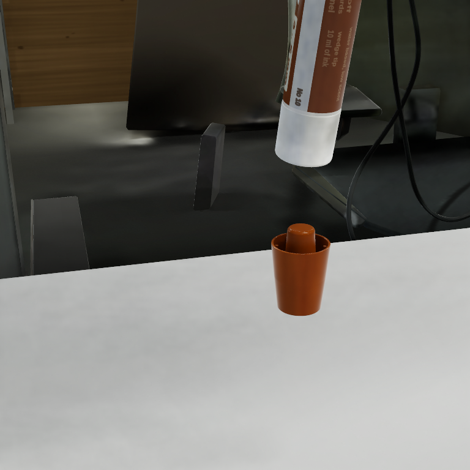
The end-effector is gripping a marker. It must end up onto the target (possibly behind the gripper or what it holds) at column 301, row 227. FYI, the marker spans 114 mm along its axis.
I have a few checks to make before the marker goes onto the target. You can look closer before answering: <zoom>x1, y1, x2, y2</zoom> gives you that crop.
<zoom>180, 0, 420, 240</zoom>
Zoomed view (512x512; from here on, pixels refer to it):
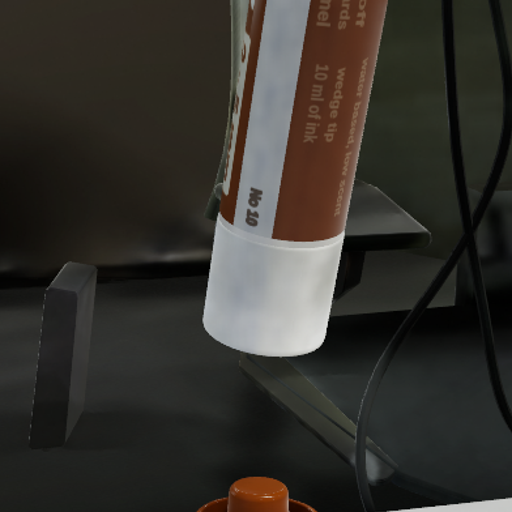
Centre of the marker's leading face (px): (263, 329)
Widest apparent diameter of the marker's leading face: 123 px
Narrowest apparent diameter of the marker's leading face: 51 px
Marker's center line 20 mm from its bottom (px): (285, 198)
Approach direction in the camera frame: [0.01, 0.93, 0.38]
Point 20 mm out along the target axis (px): (262, 357)
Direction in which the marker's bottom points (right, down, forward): [-0.10, 0.85, 0.52]
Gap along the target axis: 2.41 cm
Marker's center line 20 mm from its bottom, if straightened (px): (267, 191)
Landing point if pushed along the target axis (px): (259, 485)
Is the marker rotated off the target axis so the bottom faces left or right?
Left
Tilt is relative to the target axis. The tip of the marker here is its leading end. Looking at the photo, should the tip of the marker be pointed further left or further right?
It should be pointed further right.
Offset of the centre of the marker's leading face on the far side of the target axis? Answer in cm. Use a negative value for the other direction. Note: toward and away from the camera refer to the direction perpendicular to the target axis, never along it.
0.02
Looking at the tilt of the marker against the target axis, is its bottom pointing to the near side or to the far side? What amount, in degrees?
9° to the far side
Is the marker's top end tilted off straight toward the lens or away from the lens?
Toward the lens, 9 degrees.
